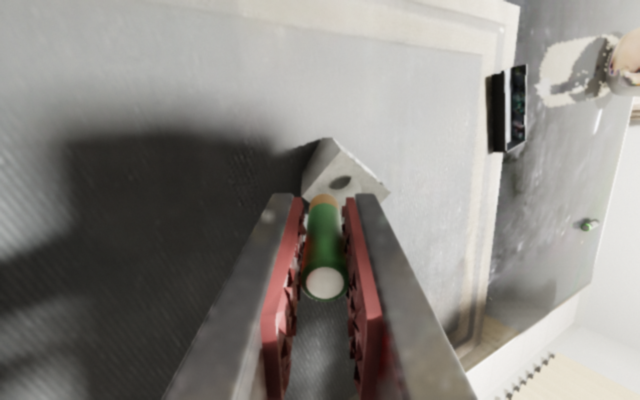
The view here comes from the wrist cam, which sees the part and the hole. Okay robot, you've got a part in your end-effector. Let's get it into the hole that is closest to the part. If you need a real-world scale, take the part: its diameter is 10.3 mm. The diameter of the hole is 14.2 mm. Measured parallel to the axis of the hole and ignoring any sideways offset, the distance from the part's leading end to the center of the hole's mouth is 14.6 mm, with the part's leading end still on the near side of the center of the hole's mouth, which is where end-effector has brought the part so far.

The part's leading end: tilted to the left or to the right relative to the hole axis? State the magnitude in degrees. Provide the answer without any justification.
Right, 3 degrees

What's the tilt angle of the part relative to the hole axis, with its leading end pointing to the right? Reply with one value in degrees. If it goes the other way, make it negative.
3

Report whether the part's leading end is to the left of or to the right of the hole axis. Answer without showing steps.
Left
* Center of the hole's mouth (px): (344, 192)
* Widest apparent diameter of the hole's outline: 35 px
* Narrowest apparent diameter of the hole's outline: 33 px
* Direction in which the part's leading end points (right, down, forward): [0.01, -0.34, 0.94]
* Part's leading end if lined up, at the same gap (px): (349, 205)
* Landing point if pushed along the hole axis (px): (322, 193)
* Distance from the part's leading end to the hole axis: 9.0 mm
